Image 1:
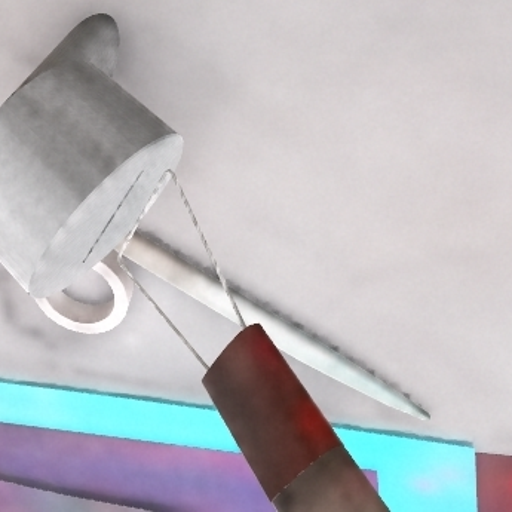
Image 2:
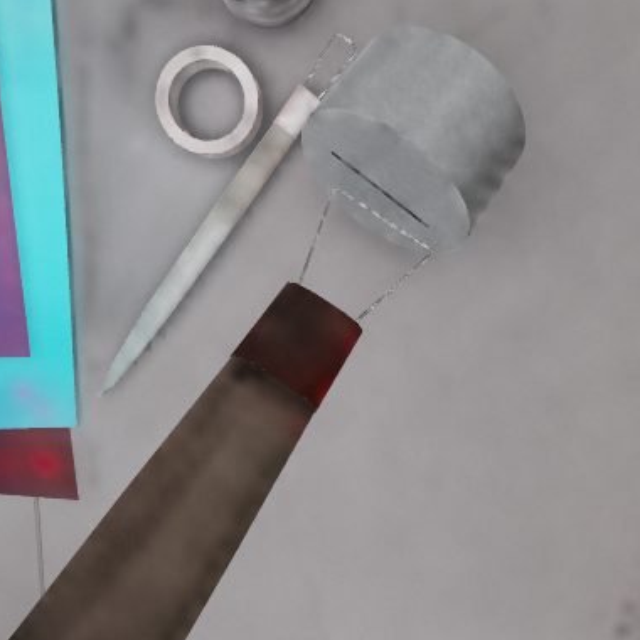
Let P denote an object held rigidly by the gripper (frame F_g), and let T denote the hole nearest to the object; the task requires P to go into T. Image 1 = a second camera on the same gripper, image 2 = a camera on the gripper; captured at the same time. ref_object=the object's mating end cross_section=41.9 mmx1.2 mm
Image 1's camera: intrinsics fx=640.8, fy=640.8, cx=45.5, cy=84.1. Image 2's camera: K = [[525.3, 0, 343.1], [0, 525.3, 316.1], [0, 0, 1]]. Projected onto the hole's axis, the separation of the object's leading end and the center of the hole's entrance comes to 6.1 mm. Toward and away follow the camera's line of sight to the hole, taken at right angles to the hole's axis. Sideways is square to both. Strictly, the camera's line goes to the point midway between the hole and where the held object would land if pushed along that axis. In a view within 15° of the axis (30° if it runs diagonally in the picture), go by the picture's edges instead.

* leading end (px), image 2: (385, 218)
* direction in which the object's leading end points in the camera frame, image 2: [0.43, -0.68, 0.60]
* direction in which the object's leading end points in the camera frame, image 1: [-0.38, -0.61, 0.70]
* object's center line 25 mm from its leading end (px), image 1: (182, 279)
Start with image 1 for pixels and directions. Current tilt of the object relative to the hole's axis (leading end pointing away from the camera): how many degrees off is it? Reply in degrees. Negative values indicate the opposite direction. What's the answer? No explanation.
19
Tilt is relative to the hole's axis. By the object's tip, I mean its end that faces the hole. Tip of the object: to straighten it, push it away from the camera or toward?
Toward
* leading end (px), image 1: (140, 213)
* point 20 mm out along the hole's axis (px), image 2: (349, 232)
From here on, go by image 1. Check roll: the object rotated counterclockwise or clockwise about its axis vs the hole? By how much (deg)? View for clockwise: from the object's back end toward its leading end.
counterclockwise, 5 degrees
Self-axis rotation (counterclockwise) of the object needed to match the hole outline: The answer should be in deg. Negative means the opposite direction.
-5
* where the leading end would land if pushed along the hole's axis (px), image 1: (126, 200)
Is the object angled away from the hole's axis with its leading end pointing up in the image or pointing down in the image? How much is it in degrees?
up, 13 degrees
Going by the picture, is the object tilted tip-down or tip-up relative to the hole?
tip-up
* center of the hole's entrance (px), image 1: (111, 219)
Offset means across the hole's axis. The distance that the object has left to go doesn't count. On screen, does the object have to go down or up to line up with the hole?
Down
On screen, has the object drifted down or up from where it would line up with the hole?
Up
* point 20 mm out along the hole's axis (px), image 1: (158, 264)
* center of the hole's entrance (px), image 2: (380, 190)
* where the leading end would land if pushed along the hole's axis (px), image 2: (394, 205)
